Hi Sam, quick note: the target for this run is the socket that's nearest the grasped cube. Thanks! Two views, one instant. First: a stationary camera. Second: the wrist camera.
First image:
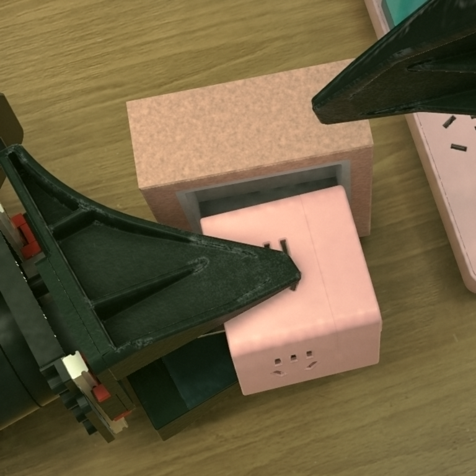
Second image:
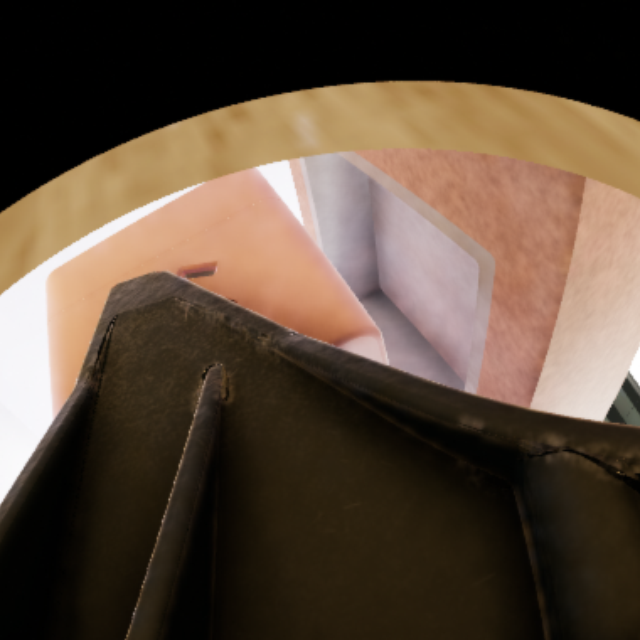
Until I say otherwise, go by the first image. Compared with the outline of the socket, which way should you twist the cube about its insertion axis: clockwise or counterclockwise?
Twist it counterclockwise.

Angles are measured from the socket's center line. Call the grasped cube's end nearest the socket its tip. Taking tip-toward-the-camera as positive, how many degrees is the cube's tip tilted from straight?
-8 degrees

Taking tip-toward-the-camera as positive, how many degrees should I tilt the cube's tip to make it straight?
8 degrees

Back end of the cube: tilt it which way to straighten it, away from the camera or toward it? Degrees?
Away from the camera, 8°

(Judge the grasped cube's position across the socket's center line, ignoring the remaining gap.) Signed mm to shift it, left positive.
0.8 mm

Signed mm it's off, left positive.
-0.8 mm

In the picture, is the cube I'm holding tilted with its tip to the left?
Yes

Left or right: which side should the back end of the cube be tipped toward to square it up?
Left

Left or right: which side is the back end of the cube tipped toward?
Right
